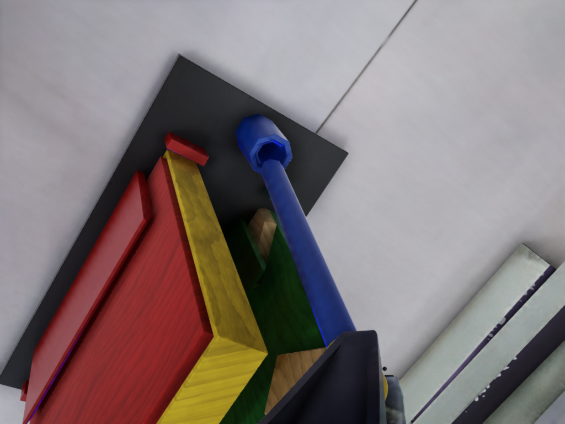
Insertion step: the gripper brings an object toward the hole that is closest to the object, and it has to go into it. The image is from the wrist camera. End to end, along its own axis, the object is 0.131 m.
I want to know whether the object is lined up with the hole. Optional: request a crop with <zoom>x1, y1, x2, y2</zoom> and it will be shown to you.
<zoom>220, 110, 320, 210</zoom>
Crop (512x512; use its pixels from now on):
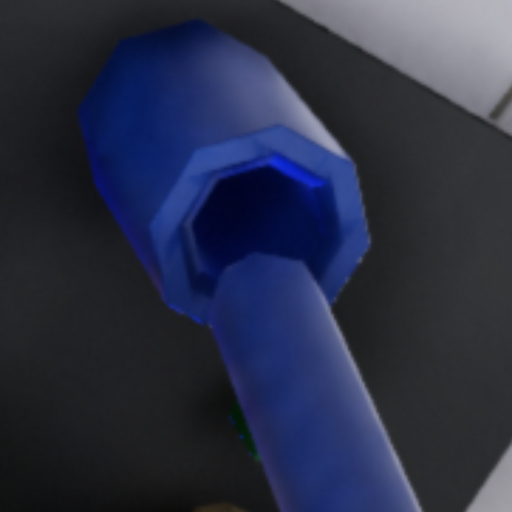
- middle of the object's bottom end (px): (259, 290)
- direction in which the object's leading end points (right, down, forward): [-0.19, -0.49, 0.85]
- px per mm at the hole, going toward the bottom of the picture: 11.3
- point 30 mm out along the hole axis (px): (360, 376)
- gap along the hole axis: 4 mm
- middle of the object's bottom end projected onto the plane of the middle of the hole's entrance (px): (247, 273)
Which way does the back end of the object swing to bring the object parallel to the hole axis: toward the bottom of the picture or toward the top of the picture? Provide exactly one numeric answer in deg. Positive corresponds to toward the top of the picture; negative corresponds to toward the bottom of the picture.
3.6
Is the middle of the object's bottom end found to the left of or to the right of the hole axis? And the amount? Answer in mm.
1 mm left
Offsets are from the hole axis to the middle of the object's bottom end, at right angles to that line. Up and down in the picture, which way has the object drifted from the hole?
Down
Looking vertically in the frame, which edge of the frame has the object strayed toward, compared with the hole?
The bottom edge
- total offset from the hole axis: 3 mm
